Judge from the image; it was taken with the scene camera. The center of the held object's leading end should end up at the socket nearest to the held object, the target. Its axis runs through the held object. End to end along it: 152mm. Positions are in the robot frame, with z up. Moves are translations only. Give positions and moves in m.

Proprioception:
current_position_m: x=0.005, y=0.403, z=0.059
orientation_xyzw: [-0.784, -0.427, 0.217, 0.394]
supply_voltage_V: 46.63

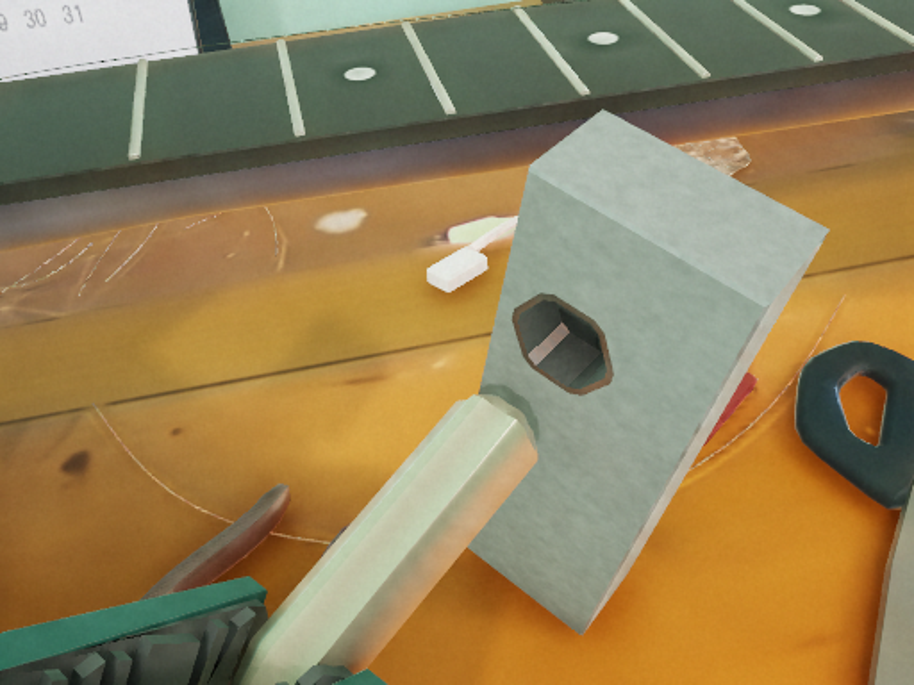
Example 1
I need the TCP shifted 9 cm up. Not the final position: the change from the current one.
x=0.000, y=0.000, z=0.090
